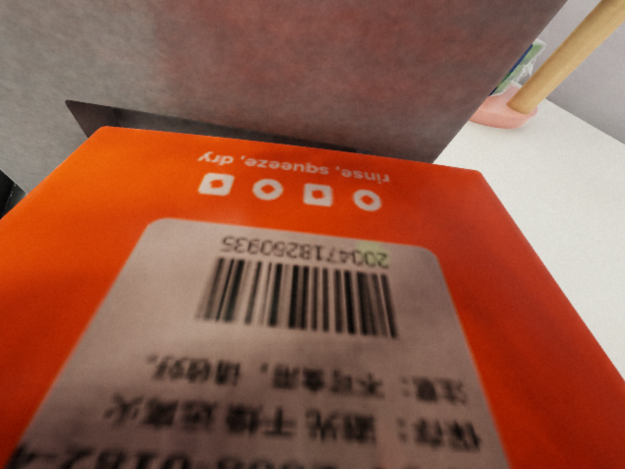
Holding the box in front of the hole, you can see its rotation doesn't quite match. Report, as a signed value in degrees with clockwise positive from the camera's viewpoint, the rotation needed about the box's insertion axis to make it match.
+2 degrees

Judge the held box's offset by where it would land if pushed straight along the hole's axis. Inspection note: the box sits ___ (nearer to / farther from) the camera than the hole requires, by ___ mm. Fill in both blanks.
Nearer to, 8.3 mm

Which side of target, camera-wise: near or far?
Near.

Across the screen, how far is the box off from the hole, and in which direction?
16.8 mm to the right

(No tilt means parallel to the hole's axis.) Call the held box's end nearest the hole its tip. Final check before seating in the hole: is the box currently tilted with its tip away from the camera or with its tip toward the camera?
It is tilted with its tip 2° away from the camera.

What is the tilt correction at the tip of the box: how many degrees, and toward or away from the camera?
2° toward the camera

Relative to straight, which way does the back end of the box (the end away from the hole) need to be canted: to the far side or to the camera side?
Far side
